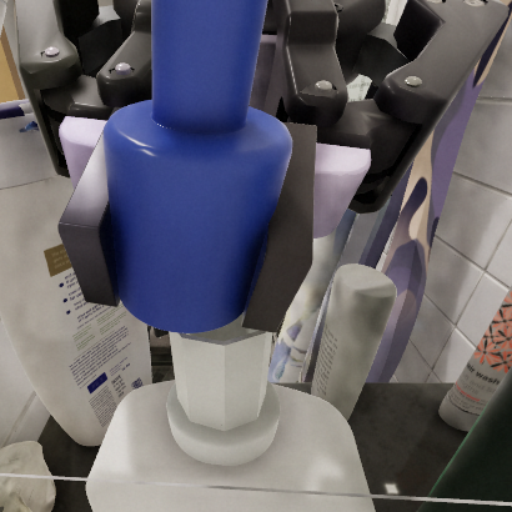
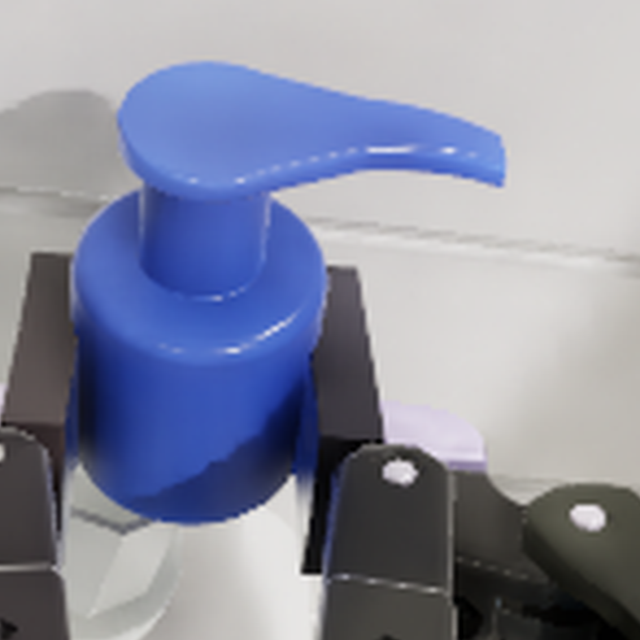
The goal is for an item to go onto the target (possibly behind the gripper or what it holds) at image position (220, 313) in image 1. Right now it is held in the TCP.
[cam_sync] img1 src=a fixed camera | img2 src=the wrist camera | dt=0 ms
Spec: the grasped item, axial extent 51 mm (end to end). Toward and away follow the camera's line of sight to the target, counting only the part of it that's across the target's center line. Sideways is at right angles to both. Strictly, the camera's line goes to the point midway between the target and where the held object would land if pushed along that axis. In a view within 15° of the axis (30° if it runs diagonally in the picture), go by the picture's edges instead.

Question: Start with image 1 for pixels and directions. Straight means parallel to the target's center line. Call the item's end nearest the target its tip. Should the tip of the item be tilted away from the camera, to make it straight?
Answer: No

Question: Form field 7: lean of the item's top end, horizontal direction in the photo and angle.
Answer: Right, 9°

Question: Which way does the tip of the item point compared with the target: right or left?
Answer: Left

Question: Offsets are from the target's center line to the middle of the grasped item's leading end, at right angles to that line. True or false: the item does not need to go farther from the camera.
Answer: True

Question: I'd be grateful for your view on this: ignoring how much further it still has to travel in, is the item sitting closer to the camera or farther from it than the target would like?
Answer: farther

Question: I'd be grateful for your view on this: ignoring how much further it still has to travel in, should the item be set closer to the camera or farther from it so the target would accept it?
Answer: closer

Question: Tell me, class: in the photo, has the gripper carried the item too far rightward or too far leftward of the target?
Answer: It has carried it too far leftward.
